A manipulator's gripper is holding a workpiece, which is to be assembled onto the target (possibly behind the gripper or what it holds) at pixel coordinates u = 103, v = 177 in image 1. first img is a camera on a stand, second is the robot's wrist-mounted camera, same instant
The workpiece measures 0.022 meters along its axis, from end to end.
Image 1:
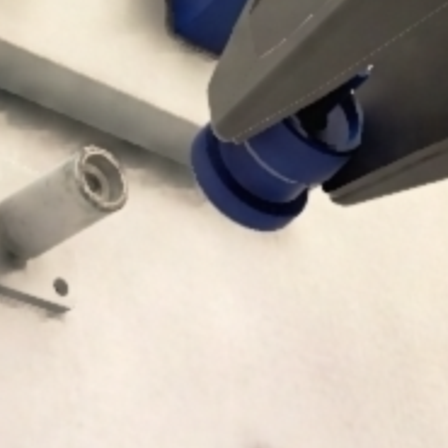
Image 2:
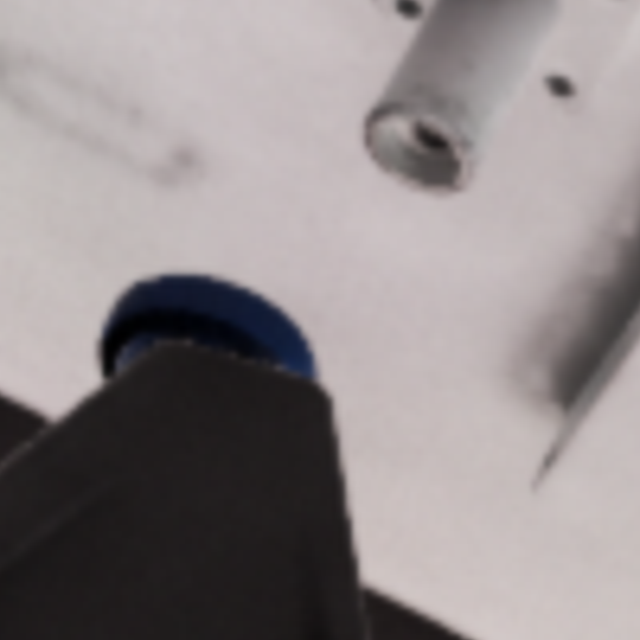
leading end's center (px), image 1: [241, 179]
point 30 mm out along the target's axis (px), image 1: [285, 67]
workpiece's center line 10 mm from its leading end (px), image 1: [292, 128]
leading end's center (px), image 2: [214, 346]
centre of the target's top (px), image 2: [417, 155]
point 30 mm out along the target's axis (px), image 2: [219, 514]
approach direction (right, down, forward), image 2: [0.42, -0.79, 0.44]
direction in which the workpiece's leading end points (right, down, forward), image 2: [0.26, -0.77, 0.58]
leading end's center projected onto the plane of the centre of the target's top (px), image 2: [322, 160]
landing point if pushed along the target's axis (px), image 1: [142, 236]

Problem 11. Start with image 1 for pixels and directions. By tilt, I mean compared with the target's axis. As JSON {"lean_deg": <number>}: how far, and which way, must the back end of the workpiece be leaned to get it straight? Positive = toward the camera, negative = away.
{"lean_deg": -3}

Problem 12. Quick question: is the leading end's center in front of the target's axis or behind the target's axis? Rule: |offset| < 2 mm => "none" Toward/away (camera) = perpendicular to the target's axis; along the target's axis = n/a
none

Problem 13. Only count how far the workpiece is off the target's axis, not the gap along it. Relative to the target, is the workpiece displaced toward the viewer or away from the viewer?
Away from the viewer

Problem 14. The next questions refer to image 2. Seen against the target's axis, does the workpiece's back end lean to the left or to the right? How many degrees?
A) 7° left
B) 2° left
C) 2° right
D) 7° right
D

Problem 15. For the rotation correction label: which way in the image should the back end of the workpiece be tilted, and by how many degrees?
Left, 7°
